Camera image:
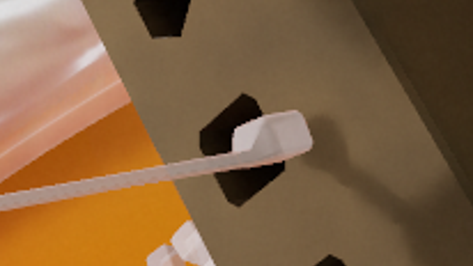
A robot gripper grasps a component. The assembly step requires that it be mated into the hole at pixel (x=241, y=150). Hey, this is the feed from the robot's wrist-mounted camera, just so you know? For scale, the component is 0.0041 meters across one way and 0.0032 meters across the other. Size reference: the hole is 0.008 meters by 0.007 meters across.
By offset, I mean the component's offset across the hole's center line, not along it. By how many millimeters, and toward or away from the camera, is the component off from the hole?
7.5 mm toward the camera.
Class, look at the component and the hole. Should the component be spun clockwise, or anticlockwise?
anticlockwise
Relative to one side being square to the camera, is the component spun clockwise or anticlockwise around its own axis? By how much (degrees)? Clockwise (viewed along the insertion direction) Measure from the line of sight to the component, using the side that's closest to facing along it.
9° anticlockwise
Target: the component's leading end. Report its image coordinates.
(294, 135)
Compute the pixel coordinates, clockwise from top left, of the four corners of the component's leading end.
(268, 123), (305, 107), (319, 147), (282, 162)
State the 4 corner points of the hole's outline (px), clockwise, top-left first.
(193, 136), (248, 87), (291, 165), (233, 212)
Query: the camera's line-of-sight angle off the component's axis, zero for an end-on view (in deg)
46
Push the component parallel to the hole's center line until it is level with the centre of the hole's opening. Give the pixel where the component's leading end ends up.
(308, 132)
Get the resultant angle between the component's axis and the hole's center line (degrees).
1
